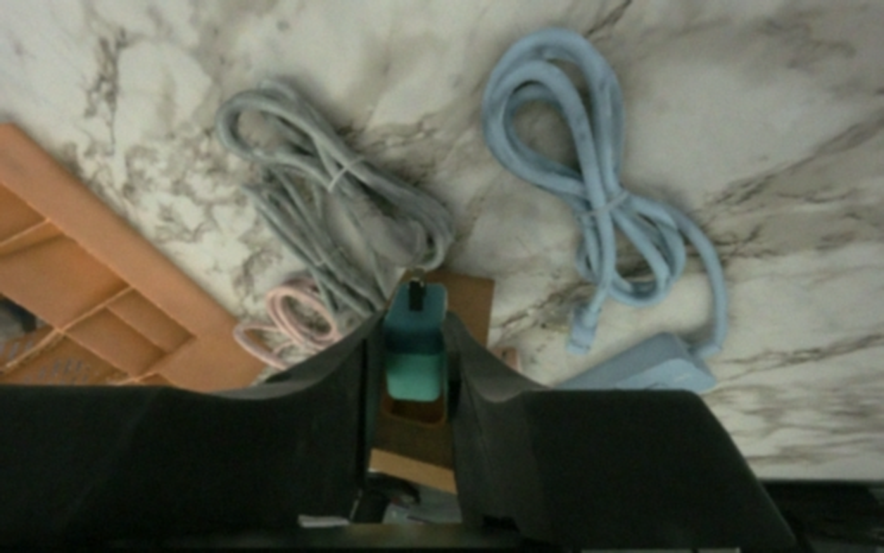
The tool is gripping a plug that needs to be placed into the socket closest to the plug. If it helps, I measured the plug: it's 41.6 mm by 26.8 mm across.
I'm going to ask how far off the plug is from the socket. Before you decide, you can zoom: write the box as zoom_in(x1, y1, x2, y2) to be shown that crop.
zoom_in(270, 230, 530, 490)
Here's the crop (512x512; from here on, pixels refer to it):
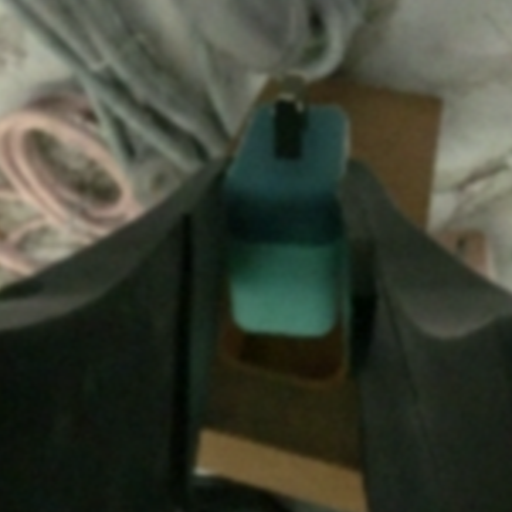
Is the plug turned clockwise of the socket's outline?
No.
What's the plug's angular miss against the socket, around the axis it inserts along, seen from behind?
8.7 degrees counterclockwise
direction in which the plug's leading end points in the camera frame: [-0.03, 0.88, 0.48]
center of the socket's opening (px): (300, 290)
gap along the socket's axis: 4.4 mm
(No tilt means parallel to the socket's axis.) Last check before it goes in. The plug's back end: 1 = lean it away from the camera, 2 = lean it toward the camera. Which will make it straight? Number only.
2
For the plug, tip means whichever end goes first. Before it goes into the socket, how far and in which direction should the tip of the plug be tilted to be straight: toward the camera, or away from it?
8.9° away from the camera
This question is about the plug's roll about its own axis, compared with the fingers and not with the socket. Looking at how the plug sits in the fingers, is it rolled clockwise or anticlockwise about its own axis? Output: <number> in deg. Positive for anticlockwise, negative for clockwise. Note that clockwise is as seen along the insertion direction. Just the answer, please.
-5.0
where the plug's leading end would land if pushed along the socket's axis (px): (293, 285)
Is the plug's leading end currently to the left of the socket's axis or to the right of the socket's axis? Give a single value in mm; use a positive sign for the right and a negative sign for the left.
-2.2
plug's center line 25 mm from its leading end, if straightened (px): (293, 219)
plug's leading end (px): (293, 276)
